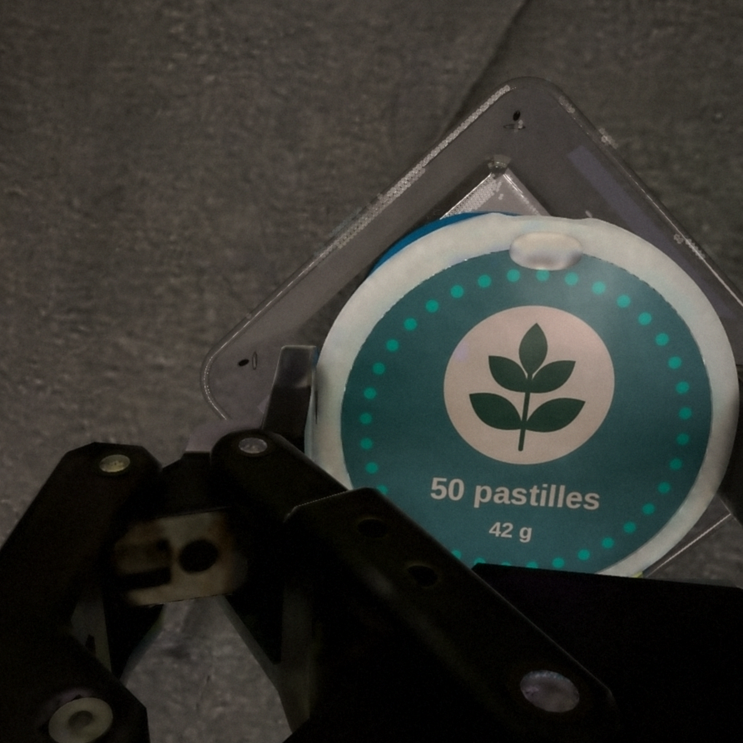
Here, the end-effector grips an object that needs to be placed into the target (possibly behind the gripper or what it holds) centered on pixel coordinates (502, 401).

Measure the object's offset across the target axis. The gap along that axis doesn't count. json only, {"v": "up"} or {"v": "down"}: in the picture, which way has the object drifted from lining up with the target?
{"v": "up"}
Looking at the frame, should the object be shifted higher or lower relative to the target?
Lower
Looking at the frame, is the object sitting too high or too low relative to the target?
Too high
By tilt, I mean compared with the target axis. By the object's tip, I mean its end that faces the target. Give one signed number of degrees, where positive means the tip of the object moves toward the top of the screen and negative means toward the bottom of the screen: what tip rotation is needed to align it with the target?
-8
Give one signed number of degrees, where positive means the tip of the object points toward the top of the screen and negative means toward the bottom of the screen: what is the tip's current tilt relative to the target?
8
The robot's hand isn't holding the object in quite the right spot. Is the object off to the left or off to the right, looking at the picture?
It's off to the right.
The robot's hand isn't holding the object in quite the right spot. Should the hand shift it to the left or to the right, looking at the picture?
It should shift it to the left.
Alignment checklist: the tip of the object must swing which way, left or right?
right
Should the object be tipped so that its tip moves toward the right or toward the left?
Its tip should move toward the right.
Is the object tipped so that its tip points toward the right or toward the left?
Its tip points toward the left.
